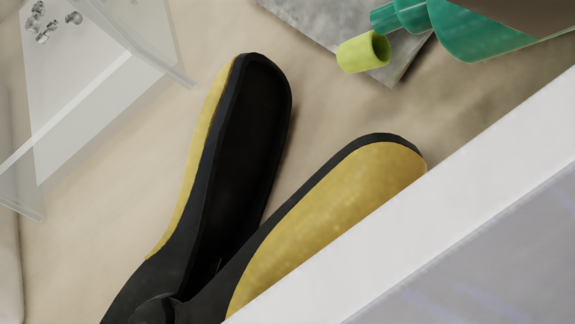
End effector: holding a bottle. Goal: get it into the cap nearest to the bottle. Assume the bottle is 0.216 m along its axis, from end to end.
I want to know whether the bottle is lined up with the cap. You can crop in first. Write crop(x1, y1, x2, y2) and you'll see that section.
crop(310, 0, 440, 130)
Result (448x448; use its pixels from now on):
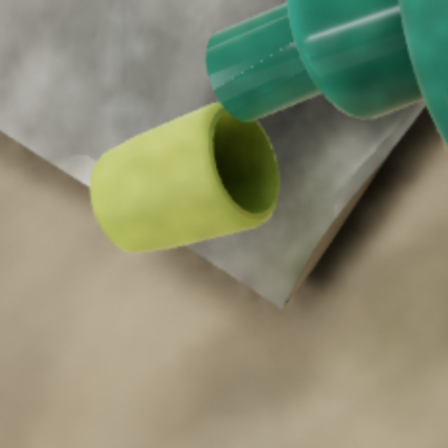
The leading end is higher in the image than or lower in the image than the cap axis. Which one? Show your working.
Leading end at [234, 76], cap at [245, 162]
Gap along the axis ≈ 2.3 mm
Pushed straight in, it lands at [214, 83]
Its miss has a component of 84.1 px up in the image
Scale that way ≈ 11.09 px/mm
Offset = 84.1 / 11.09 = 7.6 mm
Answer: higher
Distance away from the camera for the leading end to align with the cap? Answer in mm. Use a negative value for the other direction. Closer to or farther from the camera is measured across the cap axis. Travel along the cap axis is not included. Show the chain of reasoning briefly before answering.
Leading end at [234, 76], cap at [245, 162]
Gap along the axis ≈ 2.3 mm
Pushed straight in, it lands at [214, 83]
Its miss has a component of 5.5 px closer to the camera
Scale that way ≈ 6.04 px/mm
Offset = 5.5 / 6.04 = 0.9 mm
Answer: 0.9
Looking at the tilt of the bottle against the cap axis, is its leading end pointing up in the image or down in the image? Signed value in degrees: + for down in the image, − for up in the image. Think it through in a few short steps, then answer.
Leading end at [234, 76]
10 mm back along its center line: [324, 39]
If it were straight, that would be at [324, 46]
The difference has a component of 6.2 px up in the image
At about 11.35 px/mm, that's 6.2 / 11.35 = 0.5 mm
Its rear end leans asin(0.5 / 10) = 3° that way, so its leading end points down in the image
Answer: 3
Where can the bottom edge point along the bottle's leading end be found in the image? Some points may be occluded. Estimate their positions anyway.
[251, 122]
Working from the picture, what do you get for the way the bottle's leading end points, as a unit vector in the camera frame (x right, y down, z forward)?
[-0.75, 0.26, 0.61]
